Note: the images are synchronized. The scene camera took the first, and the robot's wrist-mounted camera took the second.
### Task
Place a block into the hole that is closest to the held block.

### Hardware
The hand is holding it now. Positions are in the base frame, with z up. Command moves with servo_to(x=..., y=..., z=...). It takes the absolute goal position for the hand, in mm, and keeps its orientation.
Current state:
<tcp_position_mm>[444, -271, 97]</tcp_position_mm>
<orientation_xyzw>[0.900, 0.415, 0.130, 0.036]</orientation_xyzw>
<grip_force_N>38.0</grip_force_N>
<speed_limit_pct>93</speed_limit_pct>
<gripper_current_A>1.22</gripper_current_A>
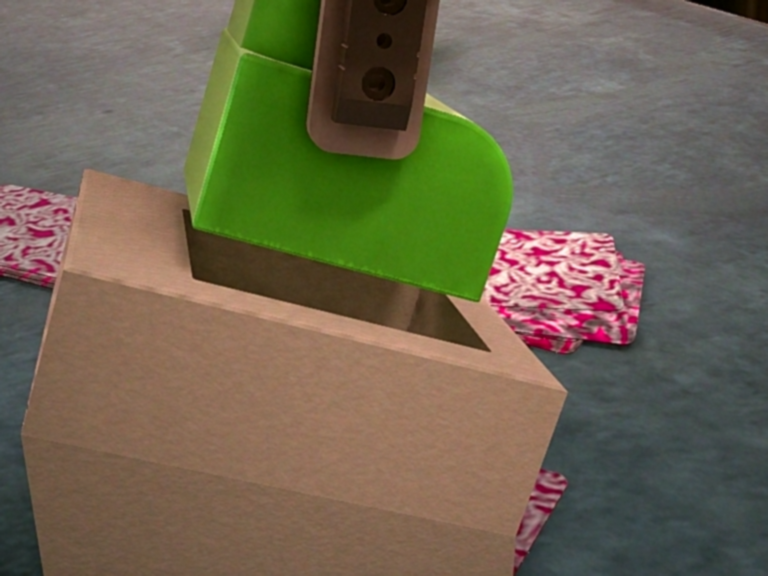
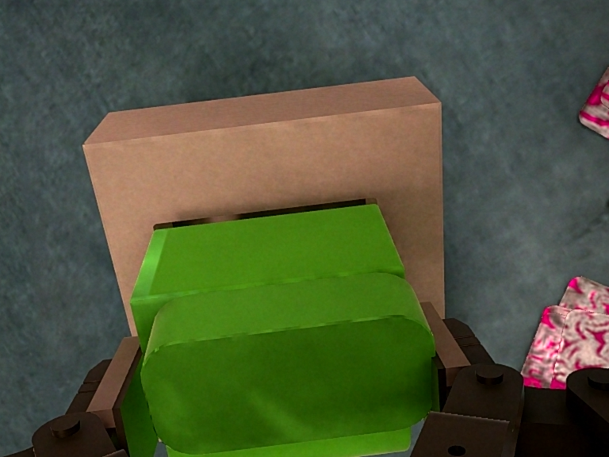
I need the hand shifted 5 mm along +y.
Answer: servo_to(x=444, y=-266, z=97)
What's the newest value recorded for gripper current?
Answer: 1.22 A
